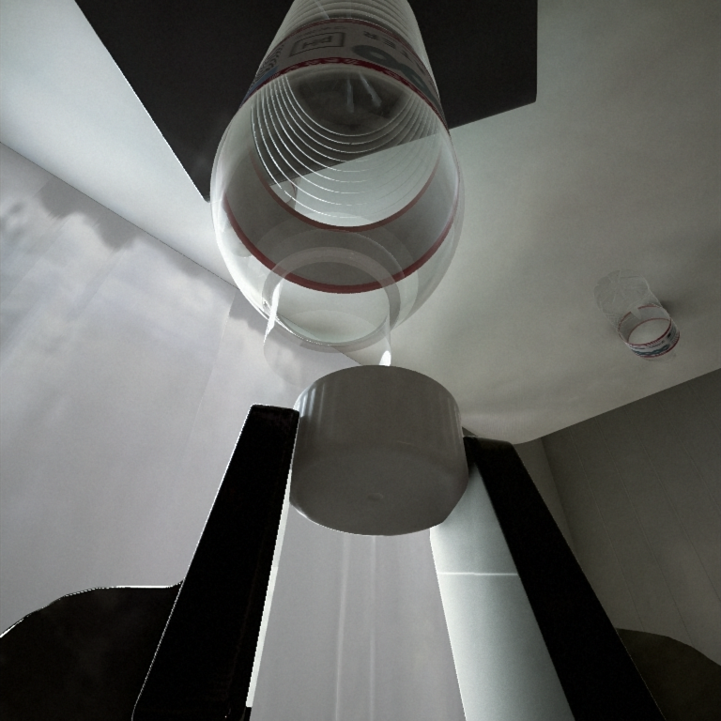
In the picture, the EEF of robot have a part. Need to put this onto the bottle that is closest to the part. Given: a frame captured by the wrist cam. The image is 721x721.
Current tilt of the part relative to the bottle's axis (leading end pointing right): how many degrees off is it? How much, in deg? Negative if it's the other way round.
1

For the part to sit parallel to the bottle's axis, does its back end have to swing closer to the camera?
No

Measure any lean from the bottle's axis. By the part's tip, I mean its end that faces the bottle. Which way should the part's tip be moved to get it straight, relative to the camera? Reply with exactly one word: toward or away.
toward

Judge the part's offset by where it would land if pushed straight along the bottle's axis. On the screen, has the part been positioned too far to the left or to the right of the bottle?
It has been positioned too far to the right.

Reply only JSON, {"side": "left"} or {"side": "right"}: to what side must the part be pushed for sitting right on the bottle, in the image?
{"side": "left"}
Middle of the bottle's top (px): (331, 309)
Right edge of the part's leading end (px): (458, 429)
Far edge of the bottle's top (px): (332, 355)
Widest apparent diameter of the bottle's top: 140 px
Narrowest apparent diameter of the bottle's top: 103 px
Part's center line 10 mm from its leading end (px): (375, 479)
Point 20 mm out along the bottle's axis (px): (325, 387)
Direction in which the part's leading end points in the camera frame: [0.03, -0.68, 0.73]
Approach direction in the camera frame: [0.01, -0.76, 0.64]
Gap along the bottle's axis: 27.4 mm
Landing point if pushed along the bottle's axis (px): (373, 311)
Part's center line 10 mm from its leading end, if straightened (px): (376, 483)
